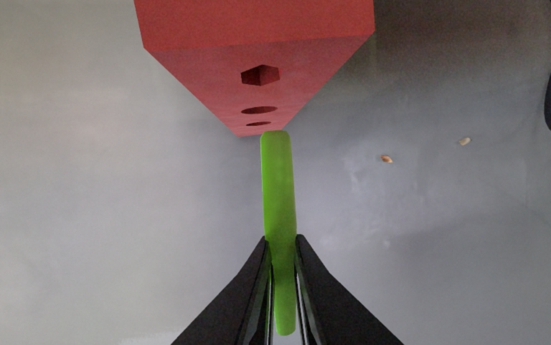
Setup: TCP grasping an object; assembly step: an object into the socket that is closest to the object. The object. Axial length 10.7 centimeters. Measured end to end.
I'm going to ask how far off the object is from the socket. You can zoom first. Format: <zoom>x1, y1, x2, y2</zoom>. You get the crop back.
<zoom>170, 50, 410, 290</zoom>
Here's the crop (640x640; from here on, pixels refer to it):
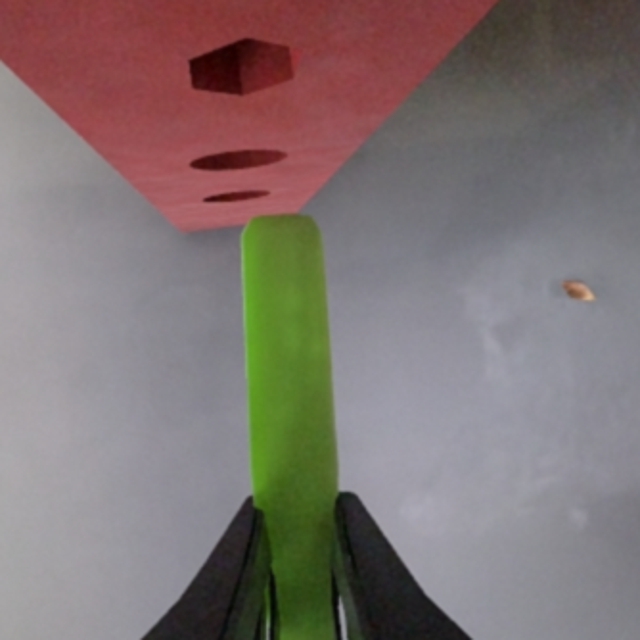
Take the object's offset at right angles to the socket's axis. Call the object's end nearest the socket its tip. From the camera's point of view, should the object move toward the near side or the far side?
Toward the far side.
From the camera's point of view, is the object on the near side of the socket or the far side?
The near side.
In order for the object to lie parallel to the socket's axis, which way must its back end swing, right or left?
Right
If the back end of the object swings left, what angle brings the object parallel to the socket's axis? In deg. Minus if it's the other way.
-5
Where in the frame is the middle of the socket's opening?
(239, 160)
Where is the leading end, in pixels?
(281, 217)
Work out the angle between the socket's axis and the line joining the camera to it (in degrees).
76°
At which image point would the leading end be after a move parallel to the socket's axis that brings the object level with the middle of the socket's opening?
(271, 143)
